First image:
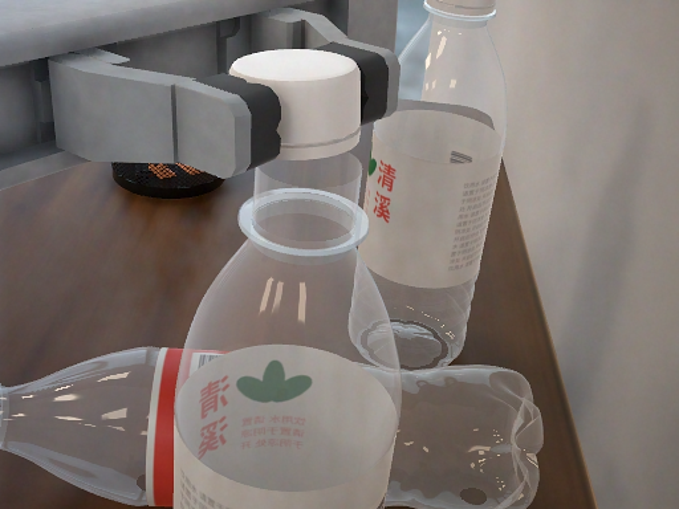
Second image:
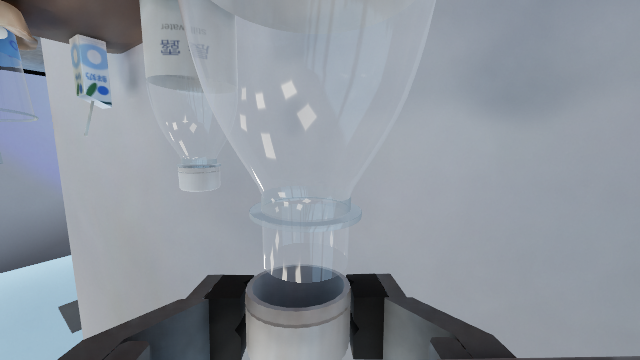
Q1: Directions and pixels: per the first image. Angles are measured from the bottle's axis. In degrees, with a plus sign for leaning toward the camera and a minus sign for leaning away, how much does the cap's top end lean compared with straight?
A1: -5°
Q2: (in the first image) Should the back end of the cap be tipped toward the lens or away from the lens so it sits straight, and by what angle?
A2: Toward the lens, 5°
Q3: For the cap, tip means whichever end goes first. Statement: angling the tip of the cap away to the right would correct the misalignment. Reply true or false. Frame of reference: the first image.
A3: false
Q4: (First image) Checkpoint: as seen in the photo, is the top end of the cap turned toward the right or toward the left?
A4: left
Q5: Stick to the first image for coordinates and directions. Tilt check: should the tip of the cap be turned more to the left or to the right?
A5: left
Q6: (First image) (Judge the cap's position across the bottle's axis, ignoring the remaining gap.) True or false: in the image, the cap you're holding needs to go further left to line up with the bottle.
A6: False
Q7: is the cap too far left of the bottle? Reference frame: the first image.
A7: yes
